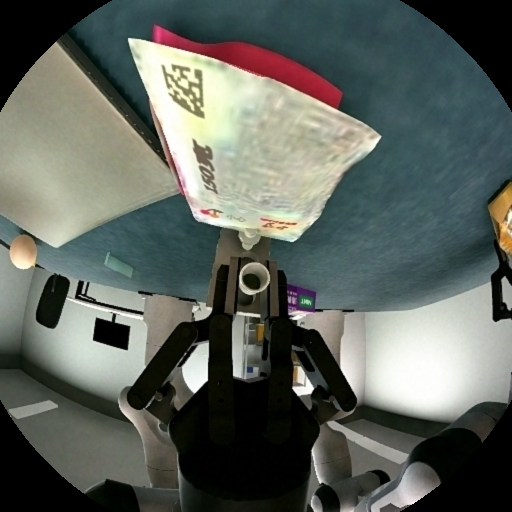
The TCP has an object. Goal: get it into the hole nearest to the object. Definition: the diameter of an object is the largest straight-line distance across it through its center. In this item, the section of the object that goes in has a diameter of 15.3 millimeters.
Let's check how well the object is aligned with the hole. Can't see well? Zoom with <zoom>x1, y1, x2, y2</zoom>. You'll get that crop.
<zoom>190, 240, 290, 340</zoom>
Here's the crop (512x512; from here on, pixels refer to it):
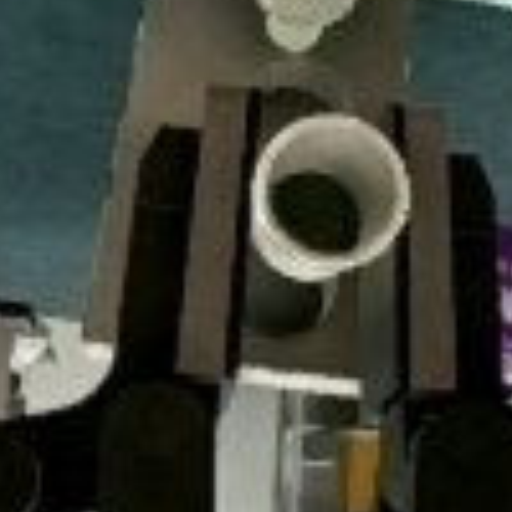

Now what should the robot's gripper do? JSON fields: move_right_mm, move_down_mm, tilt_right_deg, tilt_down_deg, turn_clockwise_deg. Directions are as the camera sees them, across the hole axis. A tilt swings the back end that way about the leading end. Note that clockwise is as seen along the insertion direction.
{"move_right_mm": -0.1, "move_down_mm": 0.0, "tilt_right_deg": 1, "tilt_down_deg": -5, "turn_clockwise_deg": 0}

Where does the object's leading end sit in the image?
(307, 225)

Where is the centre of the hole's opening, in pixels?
(277, 278)

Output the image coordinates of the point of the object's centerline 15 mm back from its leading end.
(323, 202)

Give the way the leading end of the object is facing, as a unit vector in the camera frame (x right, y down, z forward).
[-0.16, 0.31, 0.94]

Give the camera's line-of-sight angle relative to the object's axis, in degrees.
13

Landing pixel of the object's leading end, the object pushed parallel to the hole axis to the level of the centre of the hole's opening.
(278, 278)

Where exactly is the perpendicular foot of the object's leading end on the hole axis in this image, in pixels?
(306, 225)

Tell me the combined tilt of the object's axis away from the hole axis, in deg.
5
